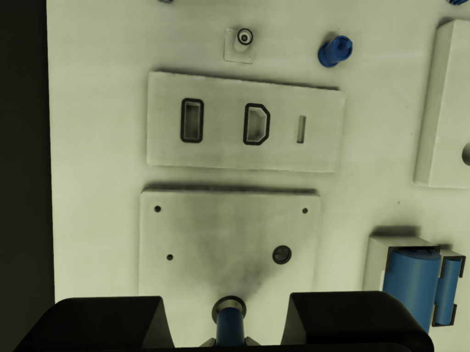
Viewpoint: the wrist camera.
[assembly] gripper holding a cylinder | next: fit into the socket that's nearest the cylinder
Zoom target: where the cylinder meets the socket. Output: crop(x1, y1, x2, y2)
crop(180, 252, 280, 352)
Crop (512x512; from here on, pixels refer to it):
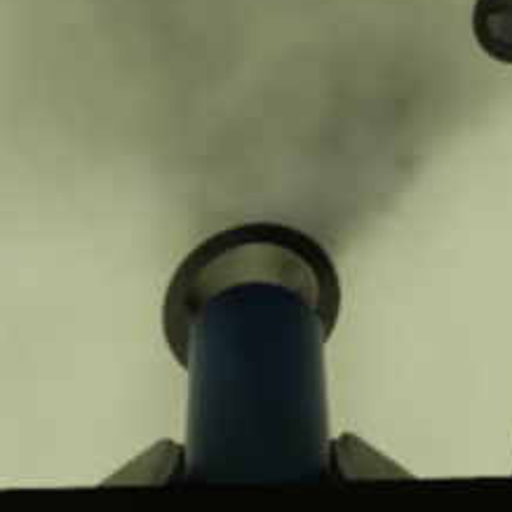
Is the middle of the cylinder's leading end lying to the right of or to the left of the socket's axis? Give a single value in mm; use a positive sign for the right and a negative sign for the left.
0
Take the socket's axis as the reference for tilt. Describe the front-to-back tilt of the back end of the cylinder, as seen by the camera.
Leaning away from the camera
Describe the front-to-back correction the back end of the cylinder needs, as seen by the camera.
Leaning toward the camera
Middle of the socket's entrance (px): [252, 307]
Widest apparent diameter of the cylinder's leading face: 133 px
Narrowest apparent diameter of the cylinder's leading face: 115 px
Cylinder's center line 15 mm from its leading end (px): [257, 436]
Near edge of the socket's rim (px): [237, 246]
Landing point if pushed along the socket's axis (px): [250, 310]
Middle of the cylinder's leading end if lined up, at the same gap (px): [259, 333]
